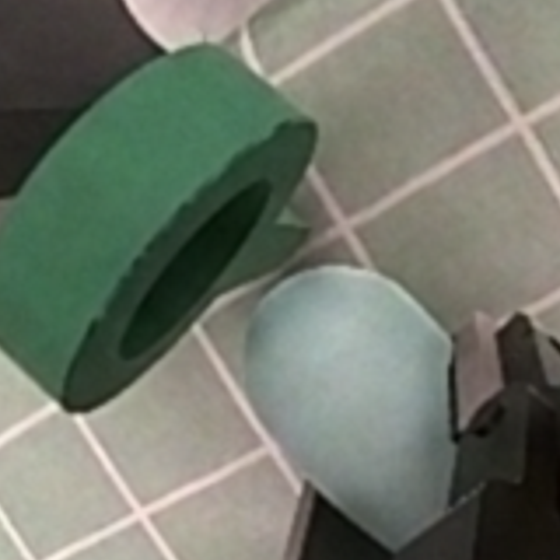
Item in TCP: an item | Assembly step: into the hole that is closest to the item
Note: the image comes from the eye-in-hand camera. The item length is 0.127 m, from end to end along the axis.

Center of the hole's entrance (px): [196, 271]
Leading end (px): [273, 291]
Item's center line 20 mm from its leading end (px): [354, 383]
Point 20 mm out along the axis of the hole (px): [291, 352]
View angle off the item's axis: 77.9°
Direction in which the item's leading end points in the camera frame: [-0.67, -0.74, 0.09]
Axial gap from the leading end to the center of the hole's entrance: 11.0 mm
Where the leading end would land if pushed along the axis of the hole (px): [223, 248]
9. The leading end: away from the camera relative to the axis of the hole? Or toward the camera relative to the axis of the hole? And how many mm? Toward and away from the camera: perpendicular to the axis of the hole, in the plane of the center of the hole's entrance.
Can't tell exactly from this view: probably between 1.0 mm away and 12.0 mm away. I'd look again from closer, or from another side.
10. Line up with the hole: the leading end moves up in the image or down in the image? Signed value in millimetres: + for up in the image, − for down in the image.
-5.6
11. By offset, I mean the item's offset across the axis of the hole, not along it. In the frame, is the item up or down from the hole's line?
It's up from the line in the frame.
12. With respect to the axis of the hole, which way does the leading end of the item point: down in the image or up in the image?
Up
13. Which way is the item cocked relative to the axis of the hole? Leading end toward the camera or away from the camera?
Away
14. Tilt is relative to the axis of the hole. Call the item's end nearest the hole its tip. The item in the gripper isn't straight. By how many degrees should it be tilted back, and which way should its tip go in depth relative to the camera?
4.4°, tip toward the camera
